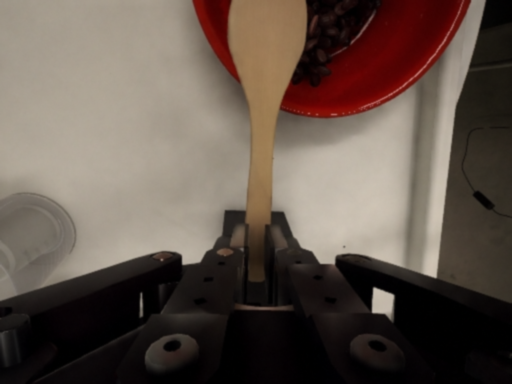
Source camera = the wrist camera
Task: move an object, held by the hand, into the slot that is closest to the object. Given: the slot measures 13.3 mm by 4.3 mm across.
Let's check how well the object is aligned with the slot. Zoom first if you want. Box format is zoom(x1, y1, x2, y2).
zoom(170, 190, 300, 320)
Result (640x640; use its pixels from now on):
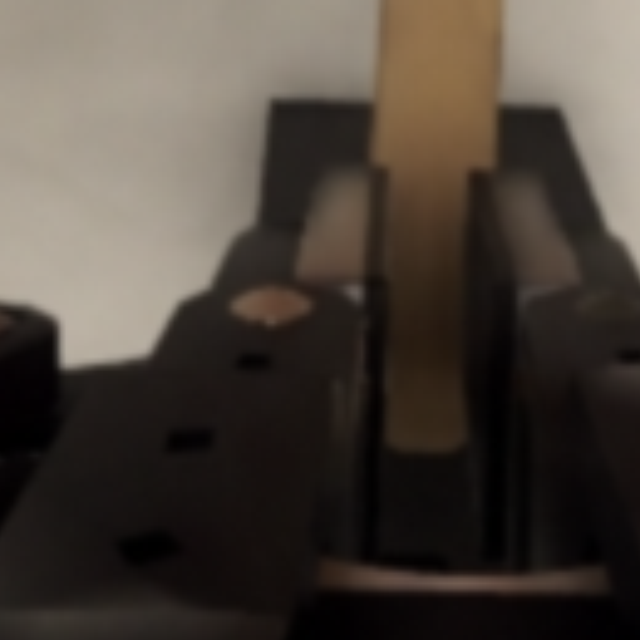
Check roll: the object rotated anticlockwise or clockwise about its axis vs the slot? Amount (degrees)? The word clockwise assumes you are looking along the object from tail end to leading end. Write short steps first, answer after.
Across its leading end, its midline runs from x=379, y=447 to x=465, y=451
Matched to the slot, that would run from x=379, y=449 to x=465, y=449
So it's rolled about 4° clockwise
=> clockwise, 4°
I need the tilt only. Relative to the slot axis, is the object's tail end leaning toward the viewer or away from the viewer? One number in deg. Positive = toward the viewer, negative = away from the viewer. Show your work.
If it were straight, the object would be seen about 55° from end-on
It's seen about 56° from end-on
Its tail end leans 56 - 55 = 1° away from the viewer, so its leading end points toward the viewer
=> -1
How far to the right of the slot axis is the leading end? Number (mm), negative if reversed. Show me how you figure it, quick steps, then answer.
Leading end at x=422, y=449, slot at x=383, y=568
Gap along the axis ≈ 10.6 mm
Pushed straight in, it lands at x=417, y=538
Its miss has a component of 32.3 px to the right
Scale that way ≈ 9.98 px/mm
Offset = 32.3 / 9.98 = 3.2 mm
=> 3.2
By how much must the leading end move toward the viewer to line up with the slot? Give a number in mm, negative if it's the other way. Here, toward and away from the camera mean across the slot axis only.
4.8
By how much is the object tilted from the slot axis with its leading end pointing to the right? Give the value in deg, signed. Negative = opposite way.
1
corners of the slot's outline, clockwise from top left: x=316, y=553, x=448, y=554, x=451, y=584, x=315, y=583
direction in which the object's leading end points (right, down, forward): [-0.04, 0.95, 0.29]
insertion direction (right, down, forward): [-0.05, 0.95, 0.31]
